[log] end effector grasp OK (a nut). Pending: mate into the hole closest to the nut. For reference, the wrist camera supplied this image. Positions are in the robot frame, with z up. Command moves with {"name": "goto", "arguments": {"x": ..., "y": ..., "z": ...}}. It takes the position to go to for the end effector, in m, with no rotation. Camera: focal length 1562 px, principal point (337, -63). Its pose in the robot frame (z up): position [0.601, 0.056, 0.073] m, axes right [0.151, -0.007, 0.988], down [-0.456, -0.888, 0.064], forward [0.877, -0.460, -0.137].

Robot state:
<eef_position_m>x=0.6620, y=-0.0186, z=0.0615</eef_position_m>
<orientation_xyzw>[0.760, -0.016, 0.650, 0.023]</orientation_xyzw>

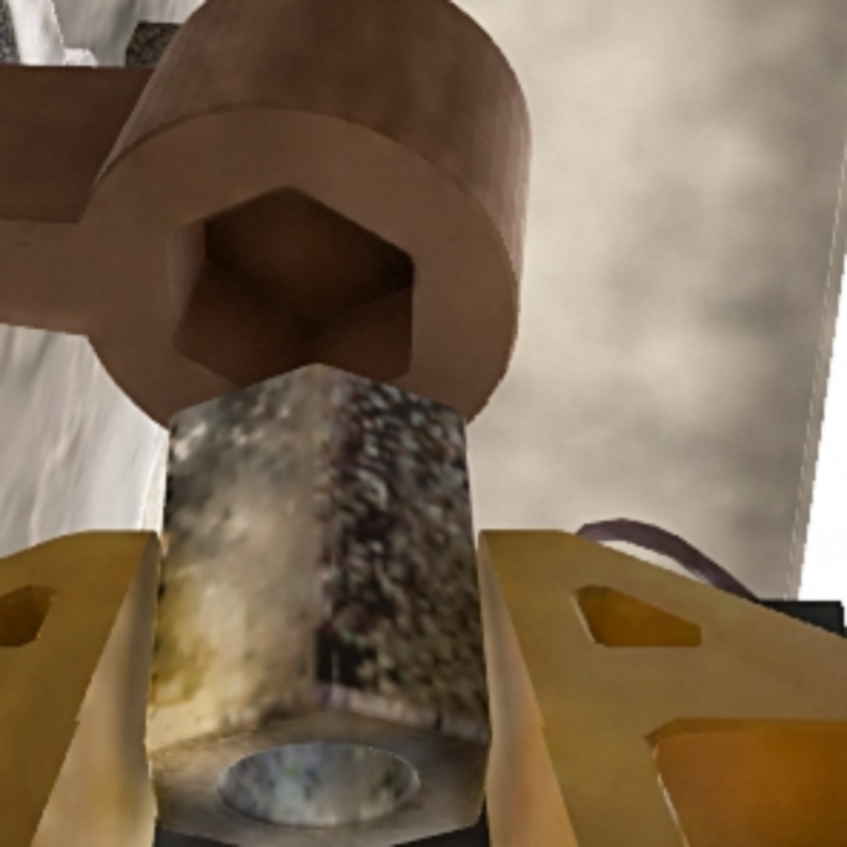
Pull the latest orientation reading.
[0.760, -0.016, 0.650, 0.023]

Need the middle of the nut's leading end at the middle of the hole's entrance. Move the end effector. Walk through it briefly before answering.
Now at x=0.6620, y=-0.0186, z=0.0615
Move by x=0.0199, y=-0.0054, z=-0.0055
x: 0.6620 + 0.0199 = 0.6819
y: -0.0186 - 0.0054 = -0.0240
z: 0.0615 - 0.0055 = 0.0560
So: {"name": "goto", "arguments": {"x": 0.6819, "y": -0.0240, "z": 0.0560}}
